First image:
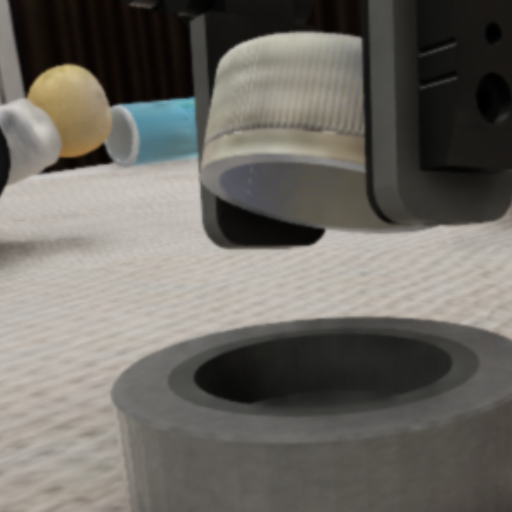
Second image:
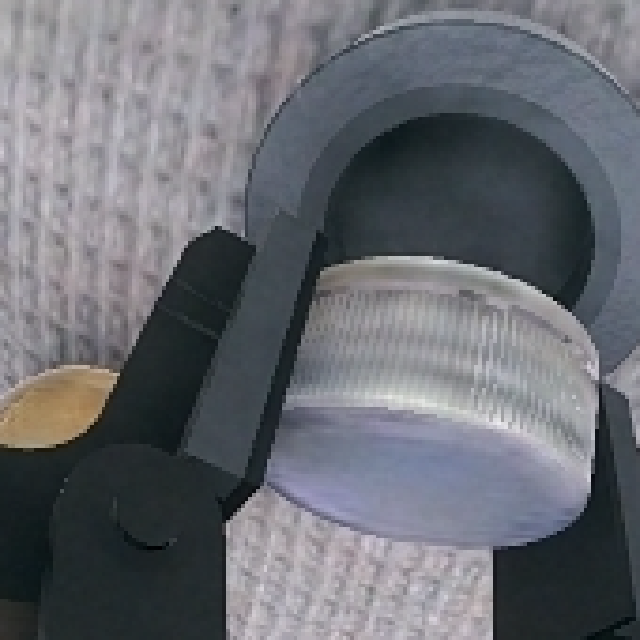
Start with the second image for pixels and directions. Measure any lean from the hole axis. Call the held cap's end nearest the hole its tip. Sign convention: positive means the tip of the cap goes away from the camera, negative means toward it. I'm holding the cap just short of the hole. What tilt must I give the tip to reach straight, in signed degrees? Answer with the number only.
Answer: 25

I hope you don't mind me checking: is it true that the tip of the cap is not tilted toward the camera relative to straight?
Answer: No

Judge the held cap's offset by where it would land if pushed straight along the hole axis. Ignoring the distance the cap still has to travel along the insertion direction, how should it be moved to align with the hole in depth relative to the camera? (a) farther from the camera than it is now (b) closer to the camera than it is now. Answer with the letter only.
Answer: b
